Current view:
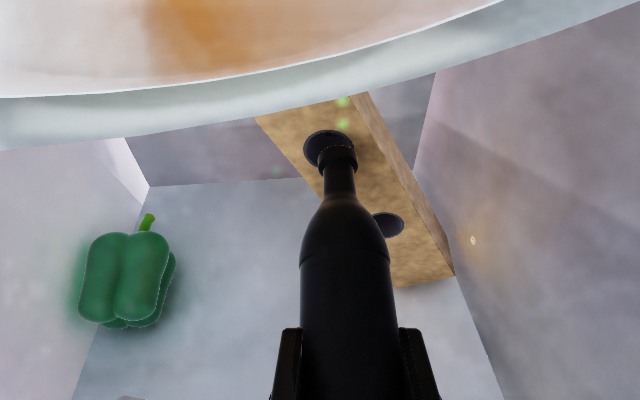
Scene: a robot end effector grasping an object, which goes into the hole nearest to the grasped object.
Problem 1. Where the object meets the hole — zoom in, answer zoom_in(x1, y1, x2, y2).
zoom_in(210, 110, 430, 330)
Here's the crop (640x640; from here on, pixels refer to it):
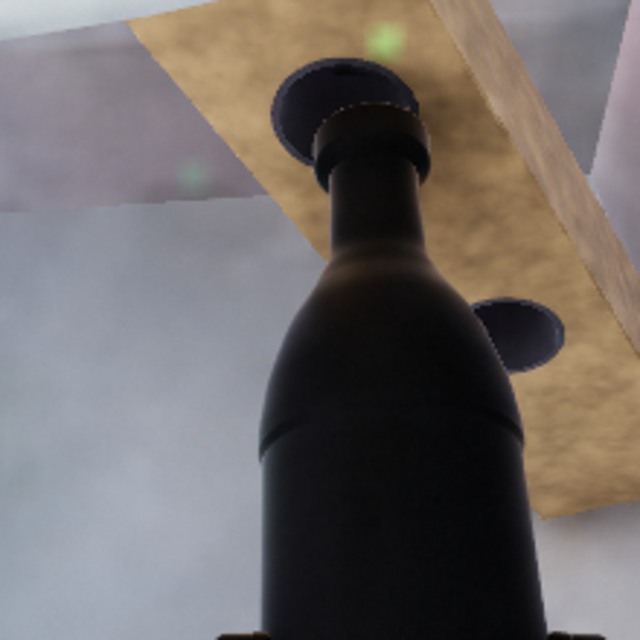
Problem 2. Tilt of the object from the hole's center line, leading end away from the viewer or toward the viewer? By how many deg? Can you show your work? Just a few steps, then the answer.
If it were straight, the object would be seen about 40° from end-on
It's seen about 49° from end-on
Its back end leans 49 - 40 = 9° away from the viewer, so its leading end points toward the viewer
=> Toward, 9 deg
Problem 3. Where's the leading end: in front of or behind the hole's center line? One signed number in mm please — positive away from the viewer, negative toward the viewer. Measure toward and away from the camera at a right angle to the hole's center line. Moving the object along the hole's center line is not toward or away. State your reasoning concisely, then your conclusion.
Leading end at (370, 137), hole at (345, 119)
Gap along the axis ≈ 5.3 mm
Pushed straight in, it lands at (371, 114)
Its miss has a component of 6.2 px toward the viewer
Scale that way ≈ 5.21 px/mm
Offset = 6.2 / 5.21 = 1.2 mm
=> -1.2
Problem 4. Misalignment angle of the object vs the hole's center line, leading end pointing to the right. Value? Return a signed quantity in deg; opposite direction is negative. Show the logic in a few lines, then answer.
Leading end at (370, 137)
50 mm back along its center line: (390, 455)
If it were straight, that would be at (354, 420)
The difference has a component of 40.3 px to the right
At about 8.58 px/mm, that's 40.3 / 8.58 = 4.7 mm
Its back end leans asin(4.7 / 50) = 5° that way, so its leading end points to the left
=> -5
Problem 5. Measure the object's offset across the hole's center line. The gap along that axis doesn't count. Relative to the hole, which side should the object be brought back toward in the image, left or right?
Left
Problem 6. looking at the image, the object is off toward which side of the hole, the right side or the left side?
the right side
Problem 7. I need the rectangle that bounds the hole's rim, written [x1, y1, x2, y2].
[279, 64, 411, 169]
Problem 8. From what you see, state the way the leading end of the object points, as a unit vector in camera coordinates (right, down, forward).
[-0.02, -0.83, 0.56]
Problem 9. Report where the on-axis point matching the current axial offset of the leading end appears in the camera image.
(343, 142)
